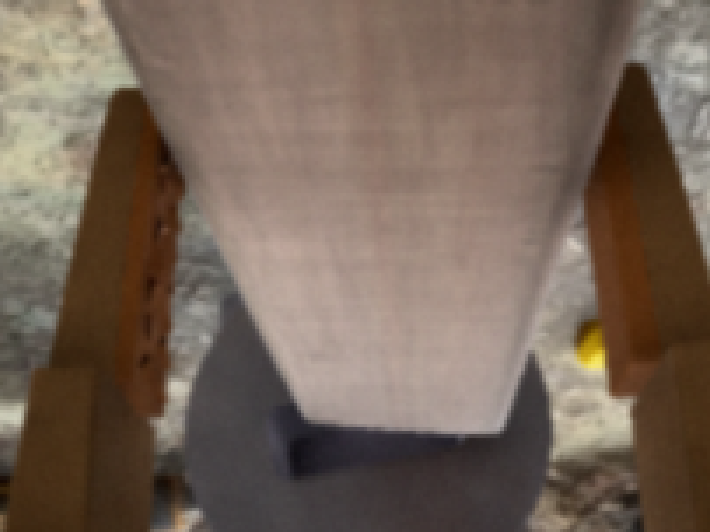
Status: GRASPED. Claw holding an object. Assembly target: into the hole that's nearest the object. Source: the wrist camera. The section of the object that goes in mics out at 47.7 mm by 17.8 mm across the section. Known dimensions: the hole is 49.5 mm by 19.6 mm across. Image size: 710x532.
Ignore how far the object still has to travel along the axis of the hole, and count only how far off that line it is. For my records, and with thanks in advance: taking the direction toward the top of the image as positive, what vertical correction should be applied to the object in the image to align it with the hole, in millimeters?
-4 mm

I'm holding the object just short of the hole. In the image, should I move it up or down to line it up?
down

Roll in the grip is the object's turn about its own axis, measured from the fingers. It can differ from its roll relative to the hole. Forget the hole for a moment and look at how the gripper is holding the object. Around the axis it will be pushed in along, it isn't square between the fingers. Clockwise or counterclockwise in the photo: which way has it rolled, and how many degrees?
clockwise, 6 degrees

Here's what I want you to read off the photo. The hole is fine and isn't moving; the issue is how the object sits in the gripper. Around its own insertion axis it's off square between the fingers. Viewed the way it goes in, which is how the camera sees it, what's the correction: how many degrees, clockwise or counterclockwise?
6 degrees counterclockwise

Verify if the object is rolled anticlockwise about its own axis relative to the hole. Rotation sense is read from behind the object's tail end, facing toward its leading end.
no

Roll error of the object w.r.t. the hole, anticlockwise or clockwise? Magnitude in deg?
clockwise, 16°

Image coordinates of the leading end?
(406, 401)

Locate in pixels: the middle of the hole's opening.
(365, 426)

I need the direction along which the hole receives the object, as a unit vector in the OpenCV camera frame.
[0.05, 0.44, 0.90]

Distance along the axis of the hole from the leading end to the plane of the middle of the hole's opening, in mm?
Can't tell exactly from nearly end-on: roughly 0 to 14 mm. A side view would help.

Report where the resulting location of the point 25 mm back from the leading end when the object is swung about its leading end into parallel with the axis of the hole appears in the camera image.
(402, 371)

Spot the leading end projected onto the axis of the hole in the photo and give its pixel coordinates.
(362, 416)

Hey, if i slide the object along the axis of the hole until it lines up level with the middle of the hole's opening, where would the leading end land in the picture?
(407, 412)
